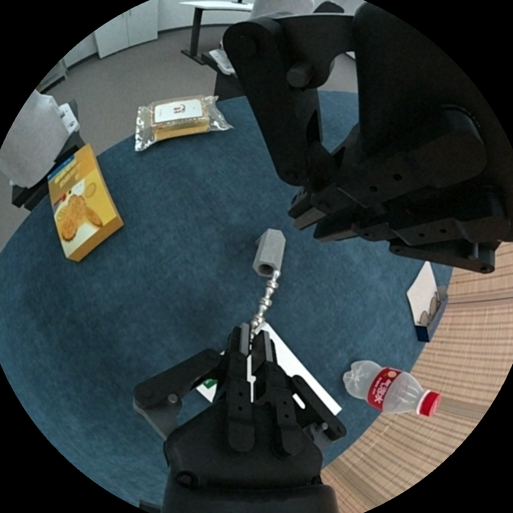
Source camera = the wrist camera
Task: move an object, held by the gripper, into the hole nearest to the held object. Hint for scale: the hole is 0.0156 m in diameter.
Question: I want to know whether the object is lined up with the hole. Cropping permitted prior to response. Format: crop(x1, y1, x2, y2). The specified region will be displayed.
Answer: crop(230, 240, 330, 340)
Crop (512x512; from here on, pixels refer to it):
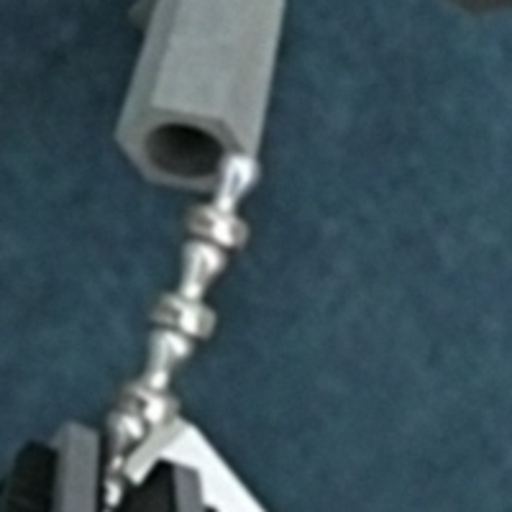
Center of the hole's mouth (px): [184, 151]
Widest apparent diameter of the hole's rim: 85 px
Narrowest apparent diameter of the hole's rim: 53 px
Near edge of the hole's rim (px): [189, 124]
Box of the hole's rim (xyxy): [142, 123, 225, 178]
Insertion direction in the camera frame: [0.22, -0.72, 0.66]
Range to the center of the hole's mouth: 17.8 cm
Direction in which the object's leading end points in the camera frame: [0.38, -0.89, 0.25]
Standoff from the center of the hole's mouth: 2 mm
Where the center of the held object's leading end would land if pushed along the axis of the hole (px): [244, 146]
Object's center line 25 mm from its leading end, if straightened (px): [218, 276]

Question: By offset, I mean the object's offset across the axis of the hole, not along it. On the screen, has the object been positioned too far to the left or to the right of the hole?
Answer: It has been positioned too far to the right.

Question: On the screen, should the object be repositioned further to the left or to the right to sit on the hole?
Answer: It should be repositioned further to the left.

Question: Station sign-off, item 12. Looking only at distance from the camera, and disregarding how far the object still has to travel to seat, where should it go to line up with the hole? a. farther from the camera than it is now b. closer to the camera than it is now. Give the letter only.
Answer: a

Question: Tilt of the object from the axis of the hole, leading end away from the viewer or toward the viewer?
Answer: Toward

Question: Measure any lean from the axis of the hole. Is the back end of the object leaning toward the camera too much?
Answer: No
